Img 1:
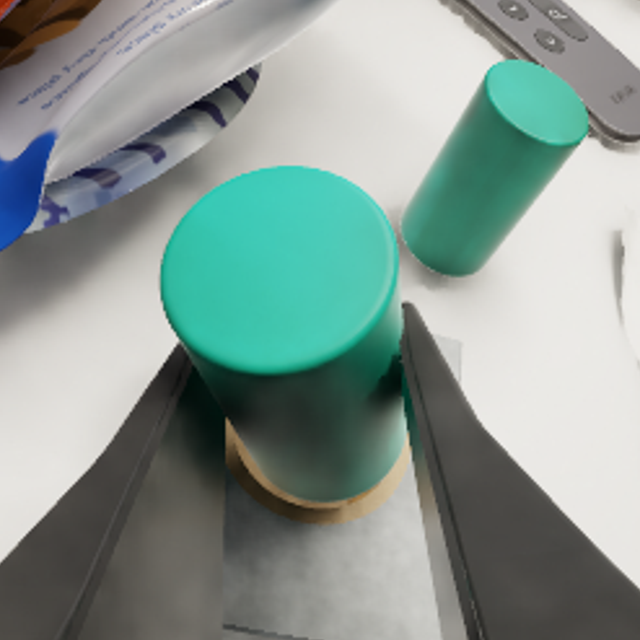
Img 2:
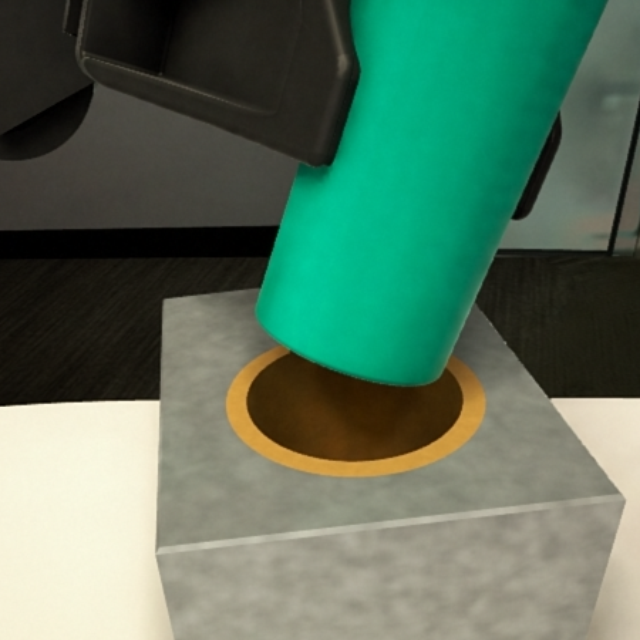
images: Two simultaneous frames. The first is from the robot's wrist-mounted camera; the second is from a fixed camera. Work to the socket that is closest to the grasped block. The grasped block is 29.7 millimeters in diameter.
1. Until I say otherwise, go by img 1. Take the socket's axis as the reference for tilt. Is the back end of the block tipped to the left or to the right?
left
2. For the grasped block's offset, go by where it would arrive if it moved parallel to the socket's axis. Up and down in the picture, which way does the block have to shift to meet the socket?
Up
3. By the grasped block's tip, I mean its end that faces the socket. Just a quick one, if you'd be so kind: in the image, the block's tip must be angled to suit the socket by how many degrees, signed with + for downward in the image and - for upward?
+5°
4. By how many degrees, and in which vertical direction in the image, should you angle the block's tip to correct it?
5° down
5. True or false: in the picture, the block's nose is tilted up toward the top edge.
True
